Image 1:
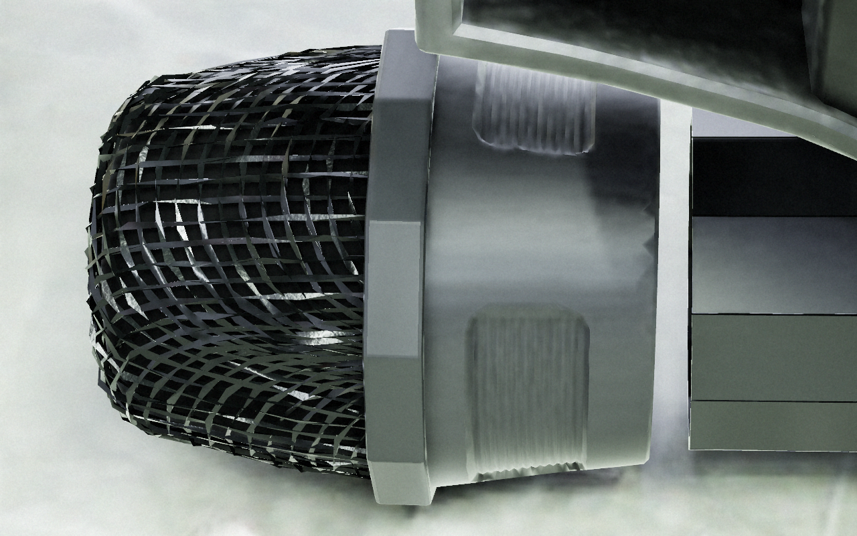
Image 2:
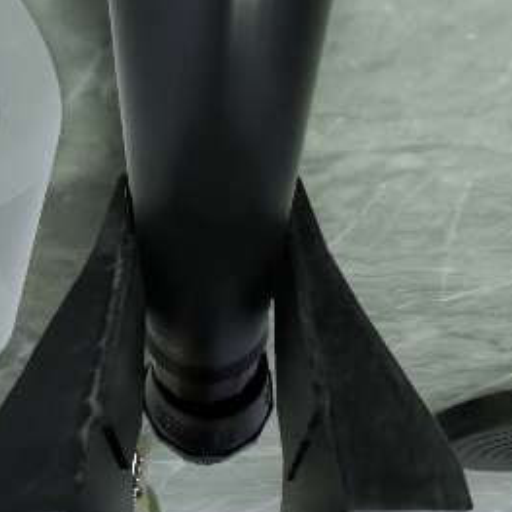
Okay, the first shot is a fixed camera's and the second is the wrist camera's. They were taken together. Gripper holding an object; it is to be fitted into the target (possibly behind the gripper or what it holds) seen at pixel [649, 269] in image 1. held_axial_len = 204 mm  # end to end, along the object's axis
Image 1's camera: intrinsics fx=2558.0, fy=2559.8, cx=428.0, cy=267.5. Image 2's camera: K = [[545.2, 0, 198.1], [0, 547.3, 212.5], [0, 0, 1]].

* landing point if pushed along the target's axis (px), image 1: [648, 276]
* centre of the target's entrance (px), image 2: [209, 361]
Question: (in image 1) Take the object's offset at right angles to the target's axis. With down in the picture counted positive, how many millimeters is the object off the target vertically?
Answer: 1 mm
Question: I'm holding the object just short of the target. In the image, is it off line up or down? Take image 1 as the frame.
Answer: down
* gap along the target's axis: 4 mm
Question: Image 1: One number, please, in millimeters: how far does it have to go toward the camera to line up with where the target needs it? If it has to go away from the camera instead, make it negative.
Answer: +3 mm
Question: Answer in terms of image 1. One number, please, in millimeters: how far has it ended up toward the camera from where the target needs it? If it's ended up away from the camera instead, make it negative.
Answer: -3 mm
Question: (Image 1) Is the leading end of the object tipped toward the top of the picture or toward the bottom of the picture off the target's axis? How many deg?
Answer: down, 1.8°
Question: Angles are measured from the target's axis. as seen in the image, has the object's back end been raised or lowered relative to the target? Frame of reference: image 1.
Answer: it's been raised.
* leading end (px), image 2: [204, 349]
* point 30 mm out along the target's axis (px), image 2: [213, 318]
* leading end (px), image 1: [687, 277]
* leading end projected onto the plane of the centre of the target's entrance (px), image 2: [204, 355]
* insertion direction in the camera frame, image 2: [-0.02, 0.65, 0.76]
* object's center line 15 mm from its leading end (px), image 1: [828, 276]
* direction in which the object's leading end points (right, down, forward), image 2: [-0.01, 0.62, 0.78]
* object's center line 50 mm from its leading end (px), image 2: [207, 271]
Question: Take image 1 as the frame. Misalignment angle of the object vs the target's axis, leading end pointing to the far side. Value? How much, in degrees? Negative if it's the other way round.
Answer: 0.6
